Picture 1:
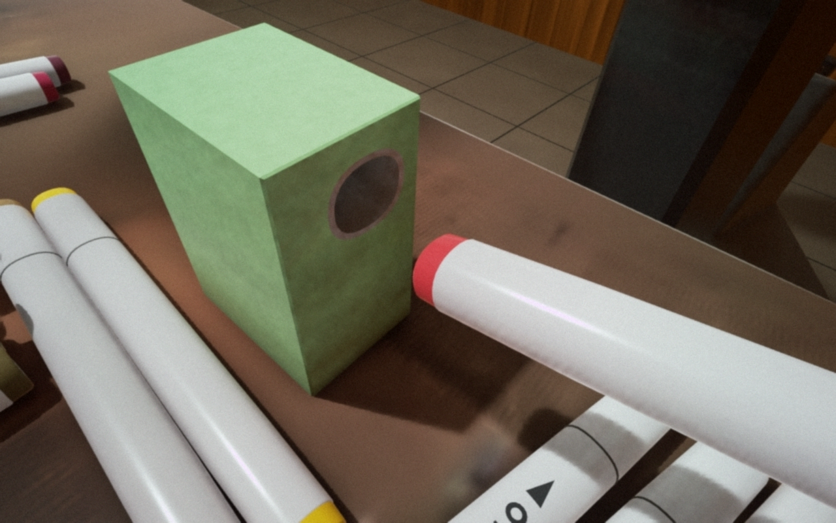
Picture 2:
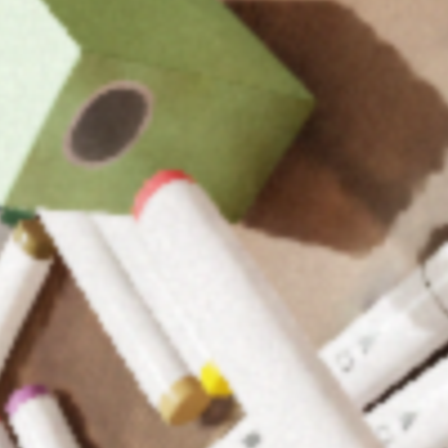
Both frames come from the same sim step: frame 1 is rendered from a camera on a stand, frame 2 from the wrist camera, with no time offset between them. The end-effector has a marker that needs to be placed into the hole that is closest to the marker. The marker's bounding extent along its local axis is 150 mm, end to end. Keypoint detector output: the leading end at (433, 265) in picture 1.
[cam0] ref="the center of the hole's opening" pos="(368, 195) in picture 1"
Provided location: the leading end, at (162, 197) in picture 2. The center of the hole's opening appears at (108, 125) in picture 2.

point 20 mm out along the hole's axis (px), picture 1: (440, 240)
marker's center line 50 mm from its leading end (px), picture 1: (710, 384)
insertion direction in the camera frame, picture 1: [-0.75, -0.50, 0.43]
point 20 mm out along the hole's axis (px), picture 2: (151, 180)
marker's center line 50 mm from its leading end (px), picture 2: (262, 351)
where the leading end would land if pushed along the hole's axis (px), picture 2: (116, 138)
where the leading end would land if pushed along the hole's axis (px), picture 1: (359, 215)
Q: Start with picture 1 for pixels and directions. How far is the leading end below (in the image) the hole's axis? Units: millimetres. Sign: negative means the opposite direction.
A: +4.8
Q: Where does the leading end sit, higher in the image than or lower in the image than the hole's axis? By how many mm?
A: lower, 4.8 mm
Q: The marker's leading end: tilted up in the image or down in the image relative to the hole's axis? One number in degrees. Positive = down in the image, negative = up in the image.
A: +9
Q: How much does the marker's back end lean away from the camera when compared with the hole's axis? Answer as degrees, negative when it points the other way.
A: -7
